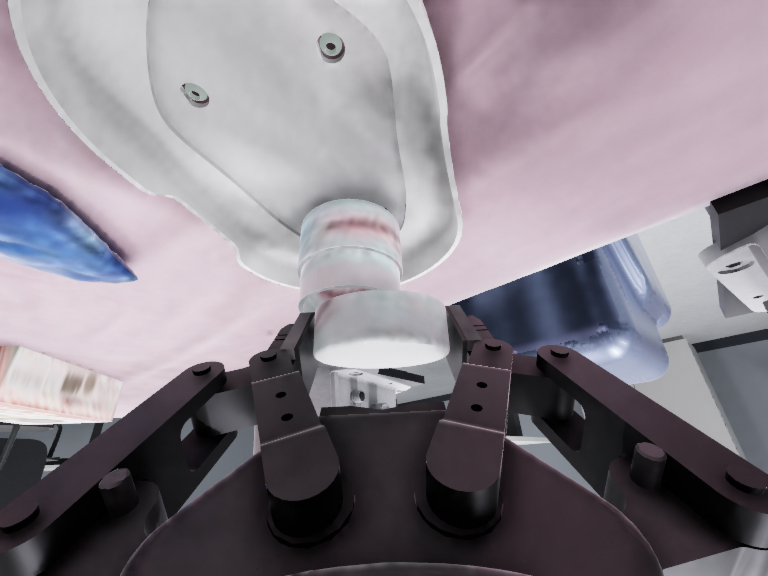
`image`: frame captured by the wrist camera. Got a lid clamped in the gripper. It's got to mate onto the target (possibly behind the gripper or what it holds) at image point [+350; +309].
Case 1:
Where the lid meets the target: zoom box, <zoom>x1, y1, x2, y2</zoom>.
<zoom>270, 210, 520, 460</zoom>
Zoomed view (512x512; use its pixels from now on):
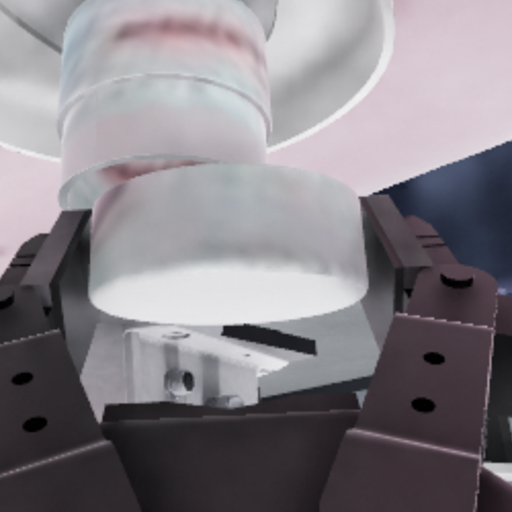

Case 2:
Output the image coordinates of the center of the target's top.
(165, 204)

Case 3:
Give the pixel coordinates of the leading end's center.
(226, 211)

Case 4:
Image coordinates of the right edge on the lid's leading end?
(356, 209)

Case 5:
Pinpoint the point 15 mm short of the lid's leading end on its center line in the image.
(228, 282)

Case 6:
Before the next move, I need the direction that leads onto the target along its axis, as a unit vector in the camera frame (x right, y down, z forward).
[-0.04, -0.89, 0.46]

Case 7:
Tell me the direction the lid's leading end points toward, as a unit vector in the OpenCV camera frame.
[-0.03, -0.92, 0.38]

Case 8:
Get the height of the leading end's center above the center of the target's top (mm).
3.6 mm

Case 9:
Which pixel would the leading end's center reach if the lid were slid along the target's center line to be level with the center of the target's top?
(225, 196)

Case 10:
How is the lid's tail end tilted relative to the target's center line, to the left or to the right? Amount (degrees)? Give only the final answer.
0°

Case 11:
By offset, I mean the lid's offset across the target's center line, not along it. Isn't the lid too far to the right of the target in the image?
Yes

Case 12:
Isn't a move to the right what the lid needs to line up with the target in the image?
No

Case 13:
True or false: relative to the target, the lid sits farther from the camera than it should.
False

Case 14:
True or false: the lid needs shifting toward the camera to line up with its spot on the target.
False

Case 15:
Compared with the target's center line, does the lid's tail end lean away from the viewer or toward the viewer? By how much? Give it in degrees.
Away, 5°
